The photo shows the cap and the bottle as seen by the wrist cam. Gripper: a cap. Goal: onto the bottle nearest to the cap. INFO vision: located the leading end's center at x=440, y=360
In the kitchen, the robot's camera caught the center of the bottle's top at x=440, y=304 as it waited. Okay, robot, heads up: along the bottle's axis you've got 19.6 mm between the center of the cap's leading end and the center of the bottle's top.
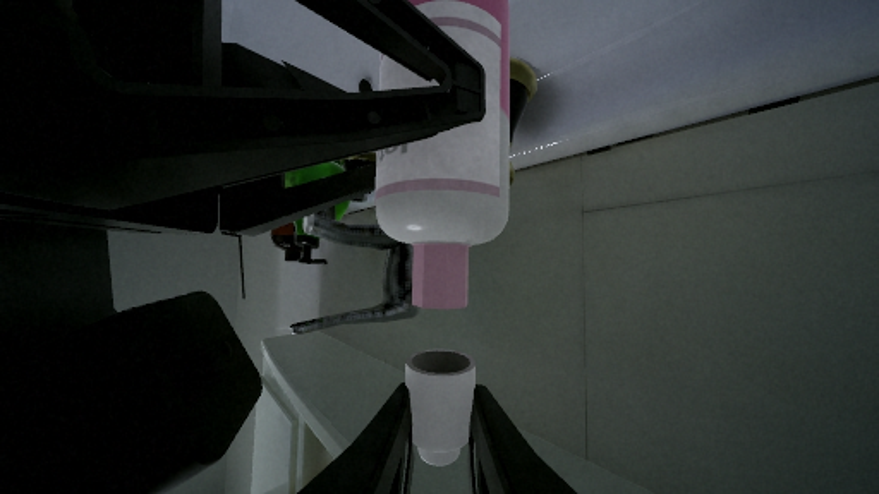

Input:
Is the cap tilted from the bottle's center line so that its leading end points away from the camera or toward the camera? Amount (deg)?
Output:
Toward, 0.7 degrees
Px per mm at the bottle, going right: 3.0
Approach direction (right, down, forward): [0.02, -1.00, 0.07]
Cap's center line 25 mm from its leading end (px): x=439, y=436
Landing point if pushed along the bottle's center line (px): x=441, y=302
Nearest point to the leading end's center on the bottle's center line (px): x=439, y=366
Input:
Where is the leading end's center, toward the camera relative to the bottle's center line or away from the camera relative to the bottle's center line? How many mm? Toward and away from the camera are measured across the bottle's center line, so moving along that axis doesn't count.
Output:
Can't tell exactly from this view: somewhere between 2.0 mm toward and 13.0 mm away. I'd look again from closer, or from another side.
